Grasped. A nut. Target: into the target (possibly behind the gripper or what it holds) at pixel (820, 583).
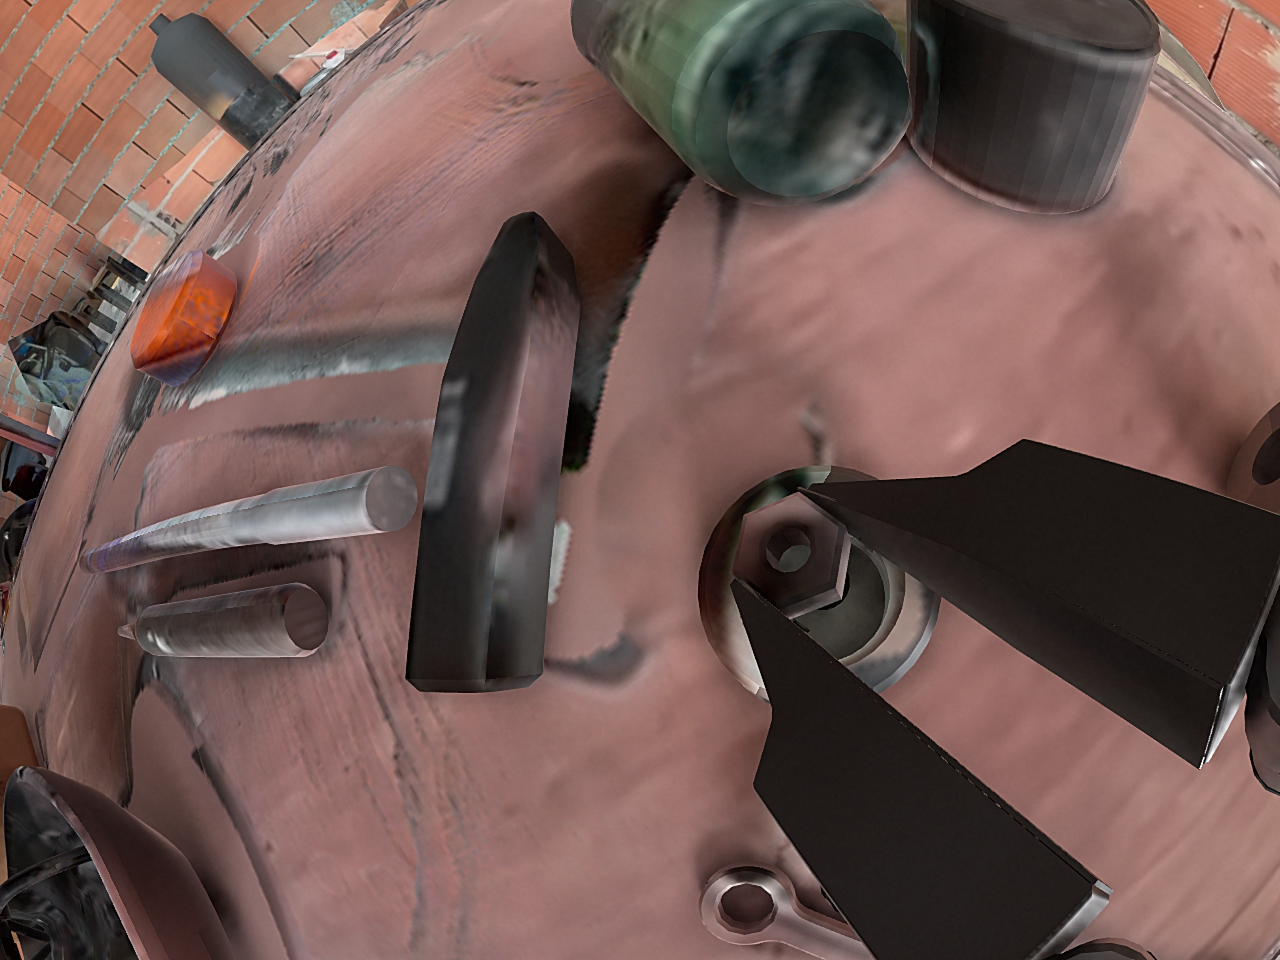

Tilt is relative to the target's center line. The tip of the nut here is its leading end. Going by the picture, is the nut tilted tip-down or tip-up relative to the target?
tip-down
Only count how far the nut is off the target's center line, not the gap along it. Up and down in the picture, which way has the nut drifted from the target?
Up
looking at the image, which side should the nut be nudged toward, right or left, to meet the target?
right
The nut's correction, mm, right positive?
2.8 mm
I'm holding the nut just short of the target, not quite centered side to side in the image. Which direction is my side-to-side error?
Leftward.
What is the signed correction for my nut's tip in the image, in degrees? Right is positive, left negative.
-7.1°
